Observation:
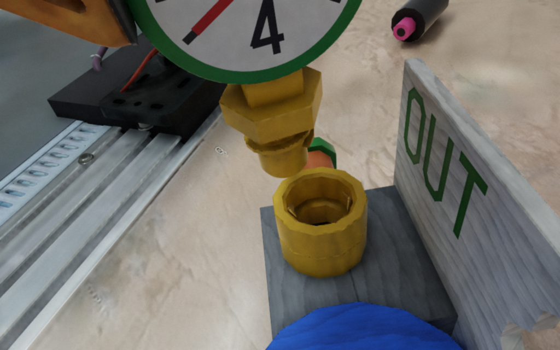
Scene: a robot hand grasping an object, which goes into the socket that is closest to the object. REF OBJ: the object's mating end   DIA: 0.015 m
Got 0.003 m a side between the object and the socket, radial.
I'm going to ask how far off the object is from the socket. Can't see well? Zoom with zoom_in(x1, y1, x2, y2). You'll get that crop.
zoom_in(110, 0, 400, 290)
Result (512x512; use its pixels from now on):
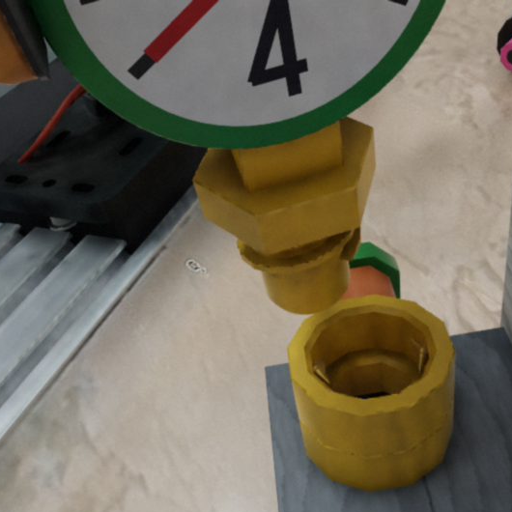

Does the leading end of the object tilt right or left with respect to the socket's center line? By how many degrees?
1° right

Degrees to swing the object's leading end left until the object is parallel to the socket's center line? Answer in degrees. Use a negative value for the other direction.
+1

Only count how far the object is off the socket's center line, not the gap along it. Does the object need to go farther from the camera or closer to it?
Closer to the camera, by 7 mm.

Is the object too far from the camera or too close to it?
Too far from the camera, by 7 mm.

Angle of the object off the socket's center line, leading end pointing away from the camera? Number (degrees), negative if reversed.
+7

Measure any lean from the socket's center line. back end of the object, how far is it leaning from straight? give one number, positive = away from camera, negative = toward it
-7°

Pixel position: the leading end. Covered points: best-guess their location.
(308,286)

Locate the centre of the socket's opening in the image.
(368,348)

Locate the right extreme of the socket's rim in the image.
(431,341)

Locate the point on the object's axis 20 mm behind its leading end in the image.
(292,199)

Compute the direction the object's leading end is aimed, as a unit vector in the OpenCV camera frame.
[0.13, 0.65, 0.75]

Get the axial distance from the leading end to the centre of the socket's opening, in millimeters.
10

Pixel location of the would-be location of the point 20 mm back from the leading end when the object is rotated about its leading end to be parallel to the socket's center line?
(293,190)

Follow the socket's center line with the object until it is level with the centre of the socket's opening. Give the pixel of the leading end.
(315,328)
